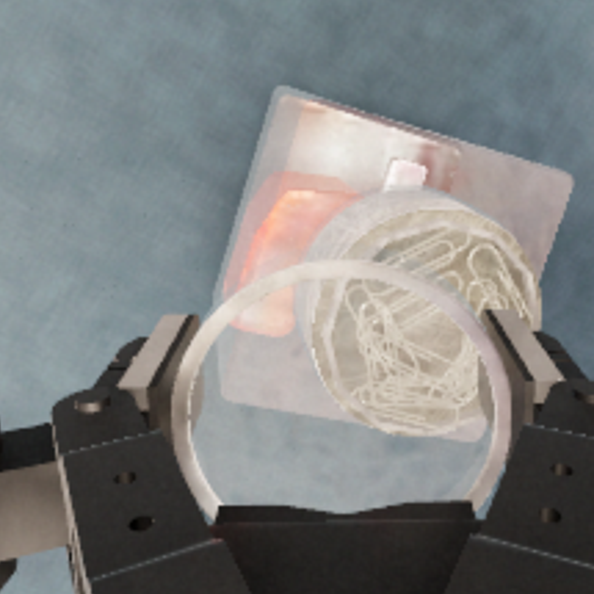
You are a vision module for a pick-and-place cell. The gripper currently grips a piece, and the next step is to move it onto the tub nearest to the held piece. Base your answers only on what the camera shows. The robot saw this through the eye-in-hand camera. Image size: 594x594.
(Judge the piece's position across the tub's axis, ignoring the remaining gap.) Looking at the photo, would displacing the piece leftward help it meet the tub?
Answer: No
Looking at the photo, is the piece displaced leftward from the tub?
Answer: Yes
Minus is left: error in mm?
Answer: -29 mm
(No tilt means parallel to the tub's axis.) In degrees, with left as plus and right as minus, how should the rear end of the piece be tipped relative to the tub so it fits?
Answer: -11°
